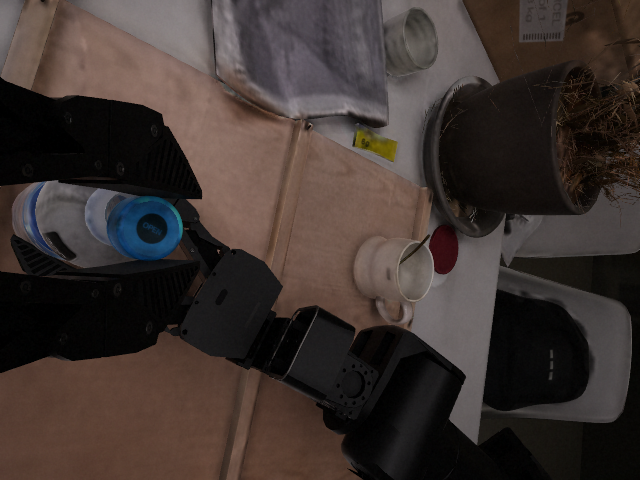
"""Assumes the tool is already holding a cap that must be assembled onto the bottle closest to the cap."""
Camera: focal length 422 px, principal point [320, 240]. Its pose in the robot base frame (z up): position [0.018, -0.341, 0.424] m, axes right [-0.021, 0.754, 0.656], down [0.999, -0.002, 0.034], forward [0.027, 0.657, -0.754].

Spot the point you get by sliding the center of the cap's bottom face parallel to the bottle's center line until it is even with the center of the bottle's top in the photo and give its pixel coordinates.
[138, 227]
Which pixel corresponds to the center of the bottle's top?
[130, 214]
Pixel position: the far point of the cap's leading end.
[171, 227]
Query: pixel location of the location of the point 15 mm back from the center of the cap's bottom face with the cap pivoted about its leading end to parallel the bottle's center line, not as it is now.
[151, 228]
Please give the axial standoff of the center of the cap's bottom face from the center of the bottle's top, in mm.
3.3 mm
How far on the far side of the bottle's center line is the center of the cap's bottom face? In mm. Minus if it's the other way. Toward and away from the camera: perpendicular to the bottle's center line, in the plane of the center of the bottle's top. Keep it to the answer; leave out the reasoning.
3.5
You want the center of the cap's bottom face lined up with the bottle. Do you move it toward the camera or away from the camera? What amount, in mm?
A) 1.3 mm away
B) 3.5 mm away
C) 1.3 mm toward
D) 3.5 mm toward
D
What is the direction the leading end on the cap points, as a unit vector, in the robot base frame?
[-0.02, 0.01, -1.00]
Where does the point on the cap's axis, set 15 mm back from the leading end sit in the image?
[150, 228]
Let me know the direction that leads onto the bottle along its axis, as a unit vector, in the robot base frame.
[0.00, 0.00, -1.00]
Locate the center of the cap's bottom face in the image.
[140, 227]
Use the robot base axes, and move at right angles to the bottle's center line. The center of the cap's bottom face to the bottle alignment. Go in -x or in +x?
-x
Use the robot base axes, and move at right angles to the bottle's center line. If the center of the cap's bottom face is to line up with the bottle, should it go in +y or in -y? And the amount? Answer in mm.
-y, 3.7 mm
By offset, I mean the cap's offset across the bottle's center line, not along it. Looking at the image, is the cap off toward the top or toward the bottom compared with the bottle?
It's off toward the bottom of the image.
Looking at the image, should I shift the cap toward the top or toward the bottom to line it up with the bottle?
Shift it toward the top of the image.
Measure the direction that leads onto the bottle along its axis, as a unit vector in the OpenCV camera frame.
[-0.66, -0.03, 0.75]
